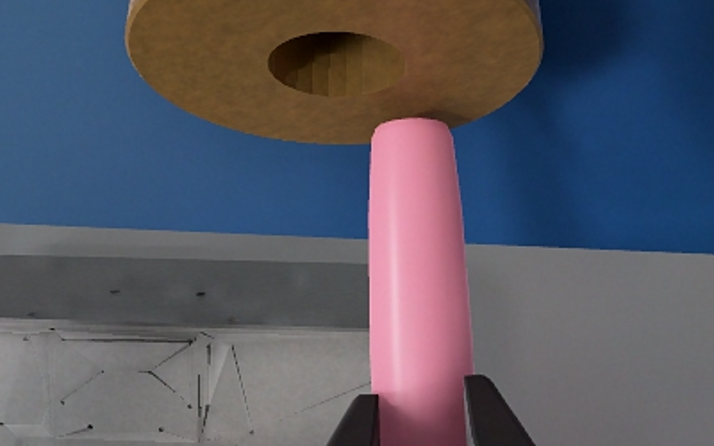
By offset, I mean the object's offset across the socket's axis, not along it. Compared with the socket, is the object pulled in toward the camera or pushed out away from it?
Pushed out
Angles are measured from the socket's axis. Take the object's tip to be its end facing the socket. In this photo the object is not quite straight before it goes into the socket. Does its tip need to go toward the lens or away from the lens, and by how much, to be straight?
Away from the lens, 8°
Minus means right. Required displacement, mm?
10 mm
